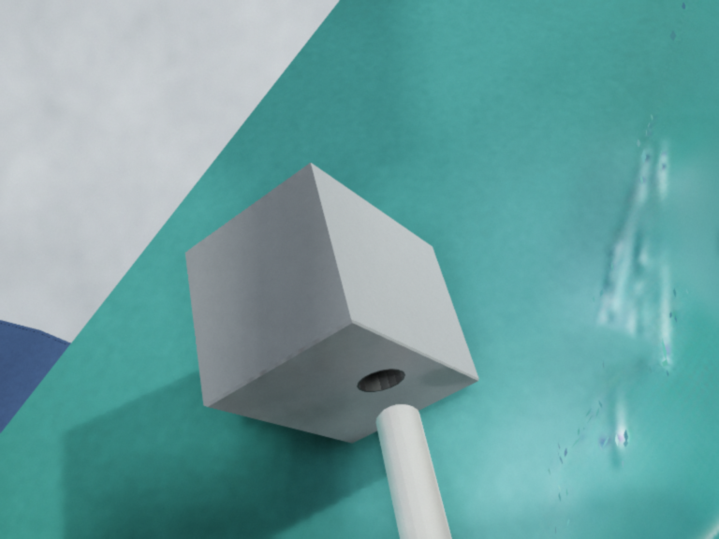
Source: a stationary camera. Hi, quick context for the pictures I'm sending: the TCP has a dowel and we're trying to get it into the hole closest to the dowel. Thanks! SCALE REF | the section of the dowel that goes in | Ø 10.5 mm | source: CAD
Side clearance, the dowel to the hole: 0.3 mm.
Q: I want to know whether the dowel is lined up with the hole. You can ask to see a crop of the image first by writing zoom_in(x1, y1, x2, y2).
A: zoom_in(220, 289, 470, 539)
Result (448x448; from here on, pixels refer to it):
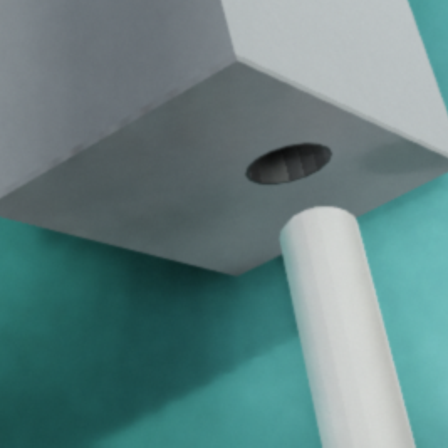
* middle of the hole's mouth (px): (288, 164)
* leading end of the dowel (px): (317, 225)
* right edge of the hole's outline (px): (328, 153)
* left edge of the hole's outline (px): (249, 175)
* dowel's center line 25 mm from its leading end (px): (357, 400)
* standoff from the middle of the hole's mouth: 9.4 mm
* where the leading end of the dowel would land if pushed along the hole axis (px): (299, 162)

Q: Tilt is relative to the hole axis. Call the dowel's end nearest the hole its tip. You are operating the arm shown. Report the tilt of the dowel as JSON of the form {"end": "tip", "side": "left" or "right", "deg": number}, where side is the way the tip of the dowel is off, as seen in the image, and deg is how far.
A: {"end": "tip", "side": "right", "deg": 2}

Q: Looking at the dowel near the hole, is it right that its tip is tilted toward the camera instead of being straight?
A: No

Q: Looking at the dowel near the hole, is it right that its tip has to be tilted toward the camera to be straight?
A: Yes
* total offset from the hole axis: 1.6 mm
